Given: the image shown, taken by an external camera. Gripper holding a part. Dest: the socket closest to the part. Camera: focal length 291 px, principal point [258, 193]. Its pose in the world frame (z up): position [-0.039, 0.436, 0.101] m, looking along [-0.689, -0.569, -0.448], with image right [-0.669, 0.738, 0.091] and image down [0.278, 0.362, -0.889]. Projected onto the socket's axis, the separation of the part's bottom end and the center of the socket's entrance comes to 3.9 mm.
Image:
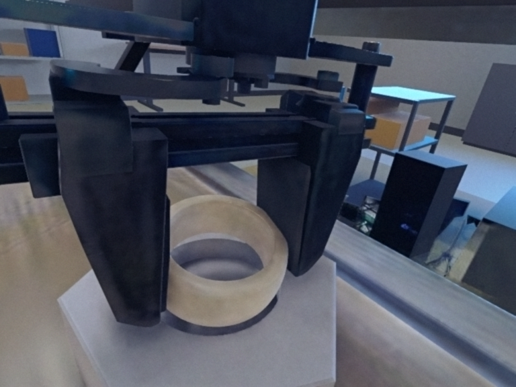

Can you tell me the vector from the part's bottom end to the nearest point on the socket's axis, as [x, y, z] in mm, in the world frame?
[0.1, -0.1, 0.0]
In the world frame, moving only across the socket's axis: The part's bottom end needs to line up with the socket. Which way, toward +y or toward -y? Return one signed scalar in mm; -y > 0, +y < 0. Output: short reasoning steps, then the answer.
Move to the right ≈ -0.1 mm, along [-0.75, 0.67, 0.00]
Move away from the viewer ≈ 0.0 mm, along [-0.67, -0.75, 0.00]
y: -0.1 × 0.67 + 0.0 × -0.75 = -0.1 mm
Final answer: 0.1
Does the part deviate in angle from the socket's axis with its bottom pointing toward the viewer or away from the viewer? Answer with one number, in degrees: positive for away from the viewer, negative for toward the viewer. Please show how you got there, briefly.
If it were straight, the part would be seen about 49° from end-on
It's seen about 39° from end-on
Its top leans 49 - 39 = 10° toward the viewer, so its bottom points away from the viewer
Final answer: 10
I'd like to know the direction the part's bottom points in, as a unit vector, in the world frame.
[-0.05, -0.18, -0.98]
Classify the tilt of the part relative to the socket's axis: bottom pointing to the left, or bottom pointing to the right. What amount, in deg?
5° left
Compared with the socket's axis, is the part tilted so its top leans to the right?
yes
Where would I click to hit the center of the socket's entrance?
[215, 277]
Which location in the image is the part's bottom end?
[216, 268]
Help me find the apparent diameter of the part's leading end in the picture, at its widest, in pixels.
128
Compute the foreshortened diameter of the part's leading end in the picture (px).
104
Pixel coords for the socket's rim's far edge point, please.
[216, 238]
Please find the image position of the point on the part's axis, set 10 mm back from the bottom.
[219, 247]
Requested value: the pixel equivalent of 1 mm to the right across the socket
3.0
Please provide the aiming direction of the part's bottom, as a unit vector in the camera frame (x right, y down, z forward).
[-0.19, 0.79, 0.58]
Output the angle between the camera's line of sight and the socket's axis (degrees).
47
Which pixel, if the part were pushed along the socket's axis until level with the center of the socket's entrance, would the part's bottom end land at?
[215, 277]
